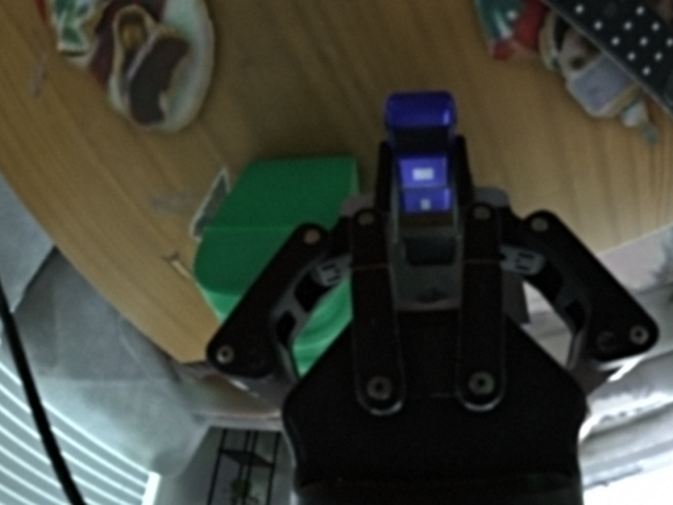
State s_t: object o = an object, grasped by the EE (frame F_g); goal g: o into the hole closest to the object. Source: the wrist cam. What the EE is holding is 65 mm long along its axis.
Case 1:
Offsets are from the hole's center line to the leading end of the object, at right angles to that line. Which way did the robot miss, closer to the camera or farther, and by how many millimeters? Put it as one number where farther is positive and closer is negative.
+2 mm

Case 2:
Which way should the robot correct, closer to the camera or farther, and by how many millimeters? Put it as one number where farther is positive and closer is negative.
-2 mm

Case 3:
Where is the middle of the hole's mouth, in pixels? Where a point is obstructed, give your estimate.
(430, 251)

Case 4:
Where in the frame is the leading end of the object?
(426, 207)

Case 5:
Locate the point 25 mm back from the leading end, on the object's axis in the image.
(423, 170)

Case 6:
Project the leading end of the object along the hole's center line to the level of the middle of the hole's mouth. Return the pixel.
(427, 247)
